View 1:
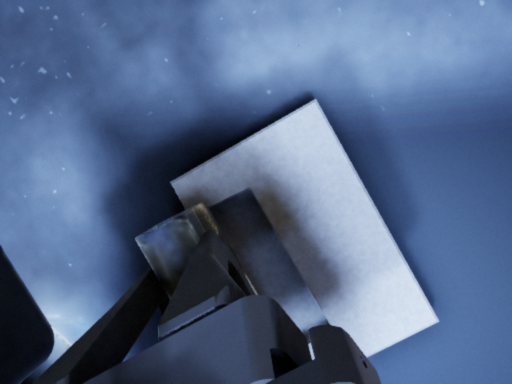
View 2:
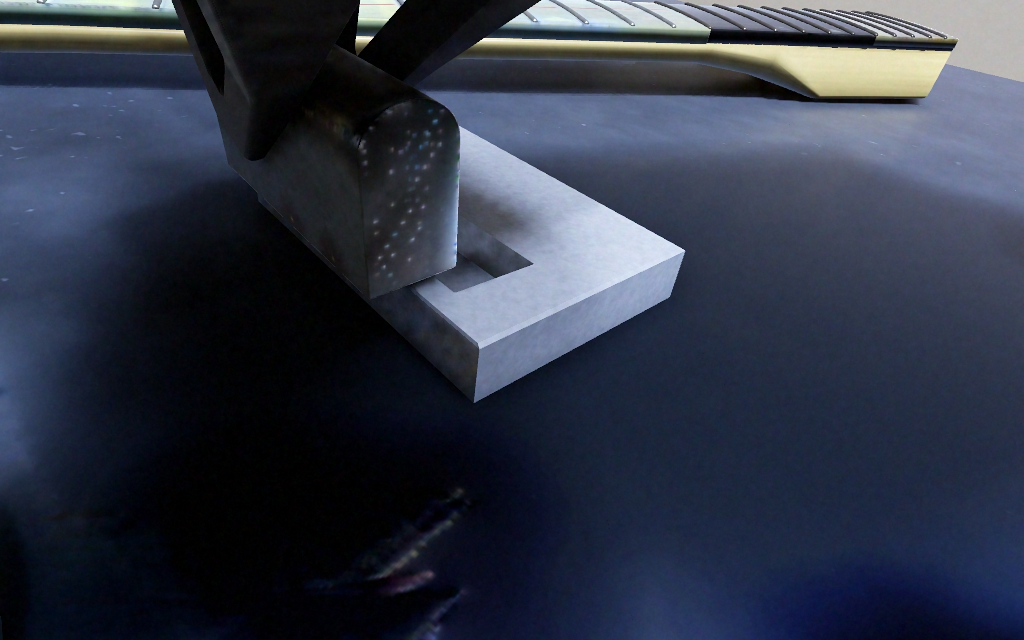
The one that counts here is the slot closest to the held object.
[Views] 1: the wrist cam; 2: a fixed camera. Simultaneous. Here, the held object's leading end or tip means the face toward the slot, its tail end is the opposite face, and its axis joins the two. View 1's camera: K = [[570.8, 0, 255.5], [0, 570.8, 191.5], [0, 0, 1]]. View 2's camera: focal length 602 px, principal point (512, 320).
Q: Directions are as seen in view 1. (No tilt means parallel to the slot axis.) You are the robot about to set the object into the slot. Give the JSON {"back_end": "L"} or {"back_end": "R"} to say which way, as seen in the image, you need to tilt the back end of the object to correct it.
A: {"back_end": "R"}

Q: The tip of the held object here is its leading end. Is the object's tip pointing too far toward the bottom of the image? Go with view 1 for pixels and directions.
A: No

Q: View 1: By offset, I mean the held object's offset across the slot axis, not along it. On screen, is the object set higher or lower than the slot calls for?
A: lower

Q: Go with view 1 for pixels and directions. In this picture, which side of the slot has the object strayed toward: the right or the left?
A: It has strayed toward the left.

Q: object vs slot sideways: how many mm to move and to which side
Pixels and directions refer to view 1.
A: 16.9 mm, right

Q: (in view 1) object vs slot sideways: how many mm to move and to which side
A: 16.9 mm, right
